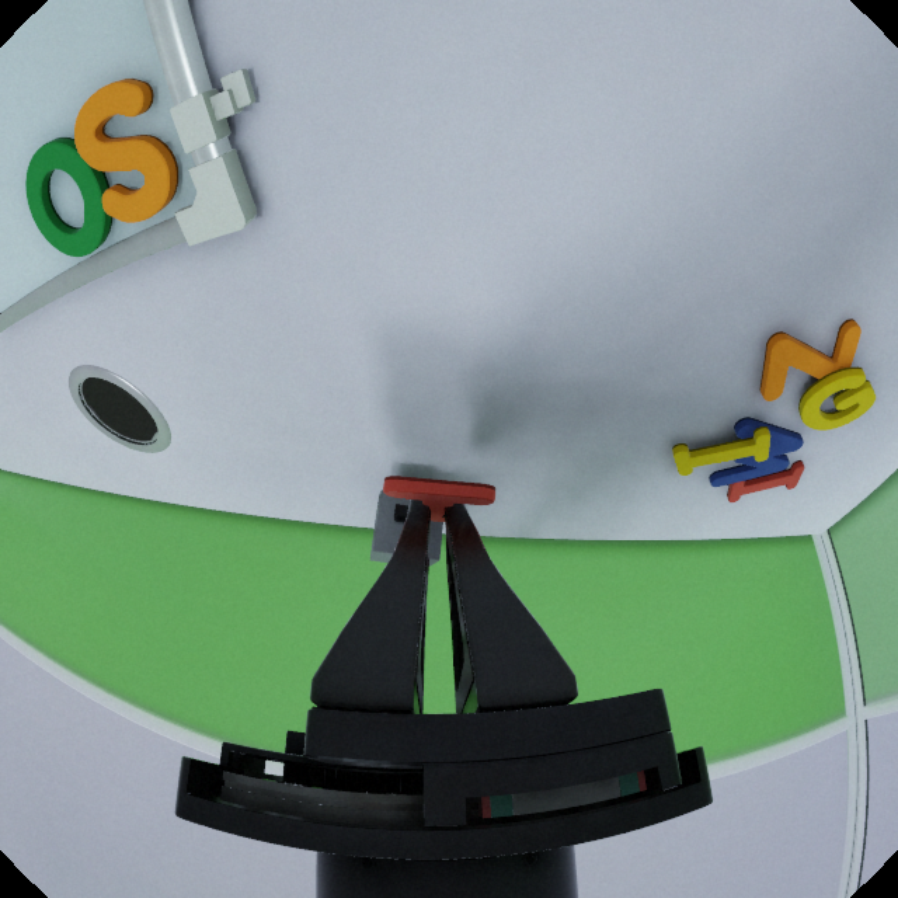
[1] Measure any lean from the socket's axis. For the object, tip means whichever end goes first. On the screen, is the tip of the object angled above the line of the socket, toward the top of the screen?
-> Yes
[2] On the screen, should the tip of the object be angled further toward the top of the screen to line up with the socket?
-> No
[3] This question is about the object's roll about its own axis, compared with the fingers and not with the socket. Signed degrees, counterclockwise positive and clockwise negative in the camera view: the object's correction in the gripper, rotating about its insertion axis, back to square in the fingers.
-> 5°
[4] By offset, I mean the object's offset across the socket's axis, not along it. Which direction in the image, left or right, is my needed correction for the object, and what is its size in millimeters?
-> Left, 7.8 mm
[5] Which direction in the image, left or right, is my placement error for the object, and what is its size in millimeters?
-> Right, 7.8 mm
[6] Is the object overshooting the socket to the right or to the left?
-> right
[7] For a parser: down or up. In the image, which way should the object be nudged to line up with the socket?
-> up
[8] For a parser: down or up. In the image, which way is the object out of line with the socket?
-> down
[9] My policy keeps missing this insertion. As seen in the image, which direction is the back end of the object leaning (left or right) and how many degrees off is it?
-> Left, 11 degrees
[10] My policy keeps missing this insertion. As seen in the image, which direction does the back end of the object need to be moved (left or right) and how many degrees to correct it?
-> Right, 11 degrees
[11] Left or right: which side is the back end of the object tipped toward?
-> Left
